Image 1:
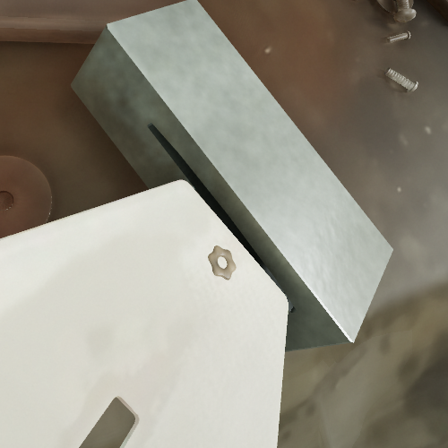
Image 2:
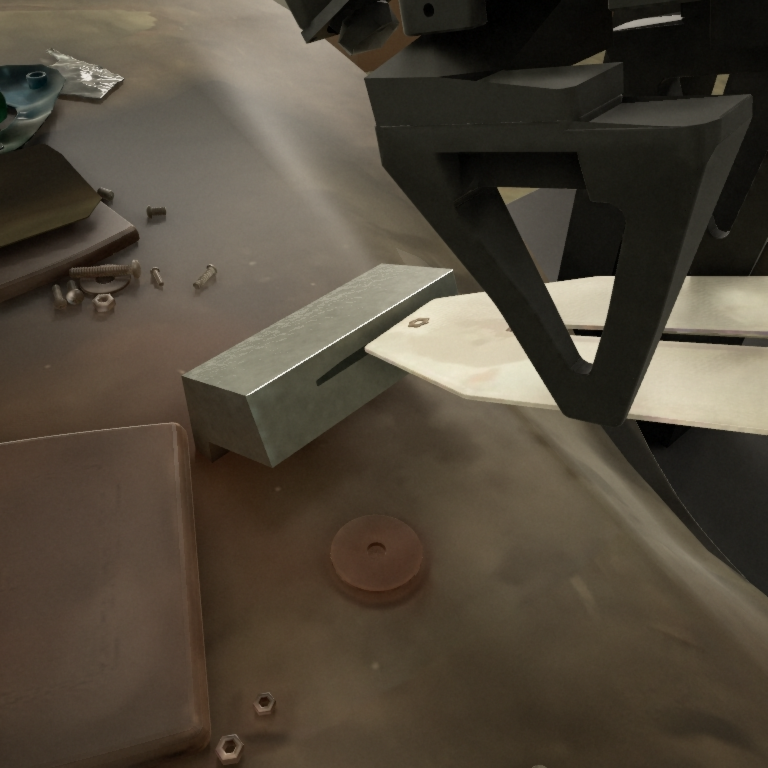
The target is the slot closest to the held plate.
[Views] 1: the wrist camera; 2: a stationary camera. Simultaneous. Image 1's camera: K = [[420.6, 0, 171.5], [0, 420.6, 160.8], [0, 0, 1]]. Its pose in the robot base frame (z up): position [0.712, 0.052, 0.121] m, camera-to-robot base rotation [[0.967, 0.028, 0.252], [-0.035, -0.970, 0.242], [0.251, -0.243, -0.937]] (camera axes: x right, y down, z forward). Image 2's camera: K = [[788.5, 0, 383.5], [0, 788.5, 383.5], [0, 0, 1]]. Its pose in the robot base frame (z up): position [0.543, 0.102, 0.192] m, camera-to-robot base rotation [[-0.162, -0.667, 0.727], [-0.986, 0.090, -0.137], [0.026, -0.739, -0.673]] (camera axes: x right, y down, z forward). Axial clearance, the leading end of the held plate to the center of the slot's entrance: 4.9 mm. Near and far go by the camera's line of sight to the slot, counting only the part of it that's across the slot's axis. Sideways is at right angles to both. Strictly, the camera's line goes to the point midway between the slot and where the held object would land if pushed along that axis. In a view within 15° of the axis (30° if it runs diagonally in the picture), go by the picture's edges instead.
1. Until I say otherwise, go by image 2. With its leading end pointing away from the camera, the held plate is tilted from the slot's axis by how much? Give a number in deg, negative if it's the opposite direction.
-4
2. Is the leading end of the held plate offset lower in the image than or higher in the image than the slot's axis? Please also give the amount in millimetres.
higher, 6.1 mm
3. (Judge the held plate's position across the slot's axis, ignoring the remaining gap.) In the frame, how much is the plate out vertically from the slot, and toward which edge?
6.1 mm, toward the top edge
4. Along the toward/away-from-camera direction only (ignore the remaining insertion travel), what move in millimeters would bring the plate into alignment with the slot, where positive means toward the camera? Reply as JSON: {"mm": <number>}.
{"mm": 1.4}
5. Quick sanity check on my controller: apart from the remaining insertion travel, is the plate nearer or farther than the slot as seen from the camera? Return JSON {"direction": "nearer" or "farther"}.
{"direction": "farther"}
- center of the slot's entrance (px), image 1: [222, 216]
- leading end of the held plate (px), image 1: [234, 235]
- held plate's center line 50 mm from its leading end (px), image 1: [110, 429]
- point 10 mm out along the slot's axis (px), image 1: [201, 237]
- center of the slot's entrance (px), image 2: [381, 340]
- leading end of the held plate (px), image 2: [396, 324]
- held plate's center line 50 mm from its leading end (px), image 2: [521, 326]
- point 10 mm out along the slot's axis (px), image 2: [401, 343]
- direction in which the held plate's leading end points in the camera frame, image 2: [-0.74, -0.06, 0.67]
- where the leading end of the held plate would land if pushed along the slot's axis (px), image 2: [387, 323]
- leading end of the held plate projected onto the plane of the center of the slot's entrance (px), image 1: [244, 224]
